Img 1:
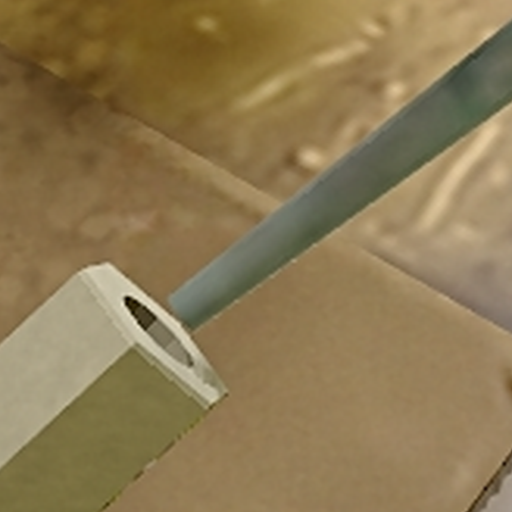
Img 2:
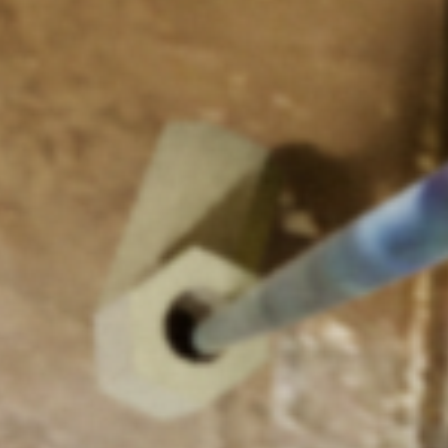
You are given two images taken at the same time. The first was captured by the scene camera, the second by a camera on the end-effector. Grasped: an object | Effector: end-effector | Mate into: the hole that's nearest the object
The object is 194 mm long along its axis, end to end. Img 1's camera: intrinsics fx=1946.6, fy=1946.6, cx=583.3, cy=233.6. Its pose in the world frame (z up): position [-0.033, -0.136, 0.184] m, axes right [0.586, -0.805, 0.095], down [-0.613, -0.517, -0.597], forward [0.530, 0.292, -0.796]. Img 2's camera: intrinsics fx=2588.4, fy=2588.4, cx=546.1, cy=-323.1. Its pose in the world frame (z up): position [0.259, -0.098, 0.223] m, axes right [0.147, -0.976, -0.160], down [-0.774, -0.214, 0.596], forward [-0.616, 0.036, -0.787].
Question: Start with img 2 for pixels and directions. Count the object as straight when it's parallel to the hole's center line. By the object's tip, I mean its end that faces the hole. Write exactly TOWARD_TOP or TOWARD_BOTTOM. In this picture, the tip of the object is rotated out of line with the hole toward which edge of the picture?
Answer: TOWARD_BOTTOM
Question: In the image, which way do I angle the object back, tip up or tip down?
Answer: Tip up
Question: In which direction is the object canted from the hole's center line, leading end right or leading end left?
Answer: Left
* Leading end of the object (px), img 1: (181, 315)
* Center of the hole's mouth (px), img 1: (158, 331)
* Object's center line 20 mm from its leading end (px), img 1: (377, 163)
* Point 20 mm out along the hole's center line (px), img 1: (339, 164)
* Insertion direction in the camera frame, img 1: [-0.73, 0.68, 0.01]
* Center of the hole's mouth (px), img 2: (200, 325)
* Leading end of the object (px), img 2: (208, 337)
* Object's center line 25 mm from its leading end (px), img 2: (270, 306)
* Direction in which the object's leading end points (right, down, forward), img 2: [-0.36, 0.34, 0.87]
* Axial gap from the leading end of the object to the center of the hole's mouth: 2.5 mm
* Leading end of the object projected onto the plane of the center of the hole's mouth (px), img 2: (204, 339)
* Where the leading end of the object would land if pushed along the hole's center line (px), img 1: (158, 336)
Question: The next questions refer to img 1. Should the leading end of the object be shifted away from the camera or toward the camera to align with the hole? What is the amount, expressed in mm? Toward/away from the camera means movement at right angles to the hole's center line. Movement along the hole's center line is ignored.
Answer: 1.6 mm away
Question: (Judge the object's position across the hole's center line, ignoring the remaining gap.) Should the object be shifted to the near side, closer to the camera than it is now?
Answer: No
